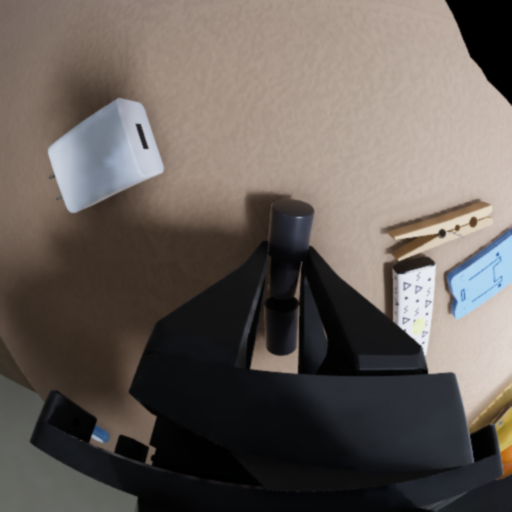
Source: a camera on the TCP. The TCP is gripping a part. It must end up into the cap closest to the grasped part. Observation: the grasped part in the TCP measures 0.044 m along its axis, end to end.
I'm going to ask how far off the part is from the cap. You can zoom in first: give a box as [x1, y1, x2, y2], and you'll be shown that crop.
[200, 150, 370, 320]
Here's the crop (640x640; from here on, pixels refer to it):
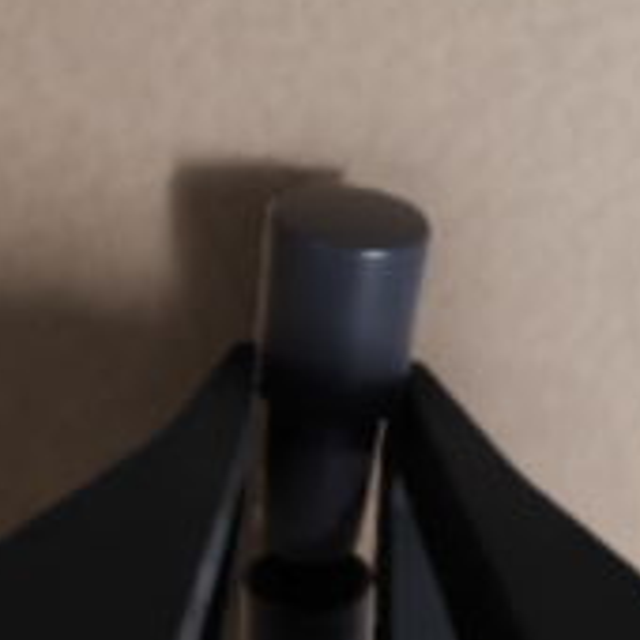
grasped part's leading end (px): [308, 528]
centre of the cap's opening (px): [307, 575]
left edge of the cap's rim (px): [248, 574]
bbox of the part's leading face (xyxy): [256, 495, 361, 564]
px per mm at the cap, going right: 7.5
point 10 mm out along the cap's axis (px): [307, 509]
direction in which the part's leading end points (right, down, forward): [-0.05, 0.83, 0.56]
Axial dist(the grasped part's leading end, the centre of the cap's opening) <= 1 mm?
no
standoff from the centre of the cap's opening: 7.3 mm
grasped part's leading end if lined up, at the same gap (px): [307, 527]
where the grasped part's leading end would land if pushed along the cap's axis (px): [308, 575]
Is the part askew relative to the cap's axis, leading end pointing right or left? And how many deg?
left, 6 deg
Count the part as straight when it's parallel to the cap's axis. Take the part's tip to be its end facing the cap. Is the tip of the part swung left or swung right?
It's swung left.
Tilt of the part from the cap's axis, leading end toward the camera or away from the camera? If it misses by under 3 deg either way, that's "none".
away
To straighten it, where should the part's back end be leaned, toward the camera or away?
It should be leaned away from the camera.
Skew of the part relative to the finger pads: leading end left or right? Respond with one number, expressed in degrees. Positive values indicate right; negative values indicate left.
1
